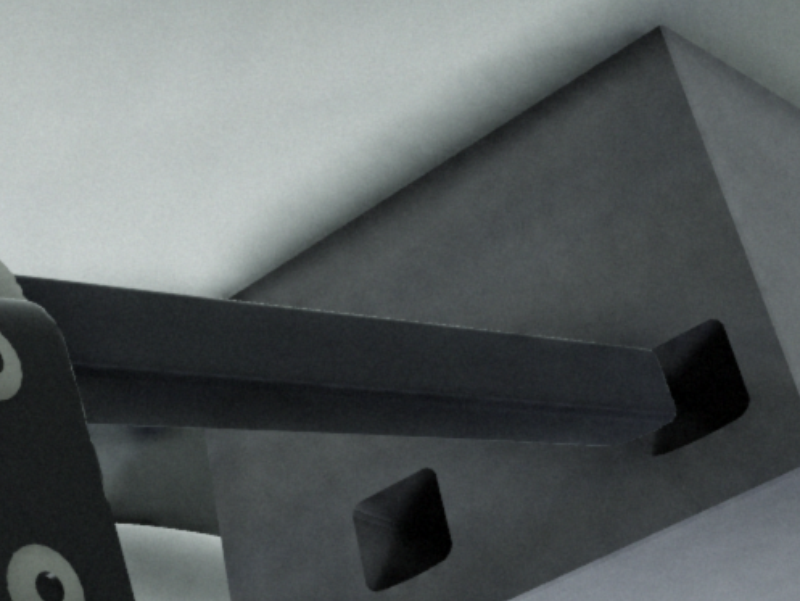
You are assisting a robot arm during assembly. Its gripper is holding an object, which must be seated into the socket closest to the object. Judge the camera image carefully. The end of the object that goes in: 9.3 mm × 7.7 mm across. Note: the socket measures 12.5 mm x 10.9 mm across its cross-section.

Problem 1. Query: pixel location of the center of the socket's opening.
(683, 388)
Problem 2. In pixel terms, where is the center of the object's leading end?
(634, 398)
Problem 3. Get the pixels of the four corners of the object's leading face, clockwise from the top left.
(586, 378), (656, 345), (684, 420), (612, 451)
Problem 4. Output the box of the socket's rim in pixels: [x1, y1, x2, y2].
[617, 313, 754, 463]
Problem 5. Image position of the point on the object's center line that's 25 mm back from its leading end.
(473, 386)
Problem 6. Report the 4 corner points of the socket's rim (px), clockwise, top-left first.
(617, 367), (719, 313), (754, 412), (648, 463)
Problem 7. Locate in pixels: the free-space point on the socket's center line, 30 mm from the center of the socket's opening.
(493, 303)
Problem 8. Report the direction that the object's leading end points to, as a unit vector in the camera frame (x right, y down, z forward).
[0.78, 0.18, 0.60]
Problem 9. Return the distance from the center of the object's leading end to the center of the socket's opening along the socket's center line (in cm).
0.6 cm
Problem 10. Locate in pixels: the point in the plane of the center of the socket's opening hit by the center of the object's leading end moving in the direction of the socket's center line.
(671, 415)
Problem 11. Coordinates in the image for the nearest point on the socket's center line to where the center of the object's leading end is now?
(646, 372)
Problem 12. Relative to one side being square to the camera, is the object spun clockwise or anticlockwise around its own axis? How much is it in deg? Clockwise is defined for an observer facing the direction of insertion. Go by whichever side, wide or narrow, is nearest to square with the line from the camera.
Anticlockwise, 25°
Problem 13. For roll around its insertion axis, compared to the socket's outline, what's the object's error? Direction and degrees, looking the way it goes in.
Clockwise 4°
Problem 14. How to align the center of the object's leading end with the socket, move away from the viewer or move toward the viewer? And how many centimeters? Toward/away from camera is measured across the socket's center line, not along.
0.0 cm
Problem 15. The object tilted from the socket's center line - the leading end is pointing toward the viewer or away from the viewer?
Away
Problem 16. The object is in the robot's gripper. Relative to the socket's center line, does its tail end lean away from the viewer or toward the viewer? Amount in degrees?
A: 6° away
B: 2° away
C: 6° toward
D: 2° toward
C
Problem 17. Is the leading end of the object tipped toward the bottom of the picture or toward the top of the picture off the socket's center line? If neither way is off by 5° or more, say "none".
Up
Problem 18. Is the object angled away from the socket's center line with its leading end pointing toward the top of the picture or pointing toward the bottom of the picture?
Up
